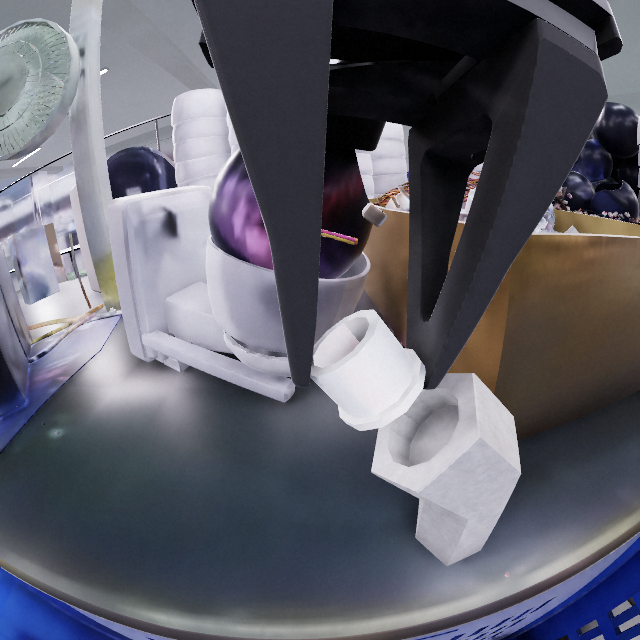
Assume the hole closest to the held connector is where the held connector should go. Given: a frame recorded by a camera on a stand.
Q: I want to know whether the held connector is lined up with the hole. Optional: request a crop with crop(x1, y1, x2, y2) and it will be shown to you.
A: crop(270, 240, 530, 500)
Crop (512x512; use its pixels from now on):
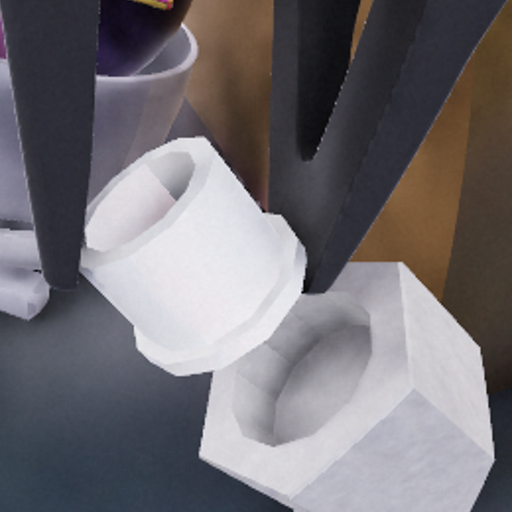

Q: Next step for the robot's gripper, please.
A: Tilt the held connector's back end 9 deg down in the image and 4 deg away from the camera, pivoting on its leading end. Move the held connector 1.1 mm down in the image and 1.7 mm away from the camera. Then guide it straight in.
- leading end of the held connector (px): [222, 295]
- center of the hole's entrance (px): [298, 365]
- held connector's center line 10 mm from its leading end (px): [175, 242]
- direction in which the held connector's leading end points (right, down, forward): [0.62, 0.72, 0.31]
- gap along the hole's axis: 18.3 mm
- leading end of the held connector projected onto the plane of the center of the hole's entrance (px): [309, 363]
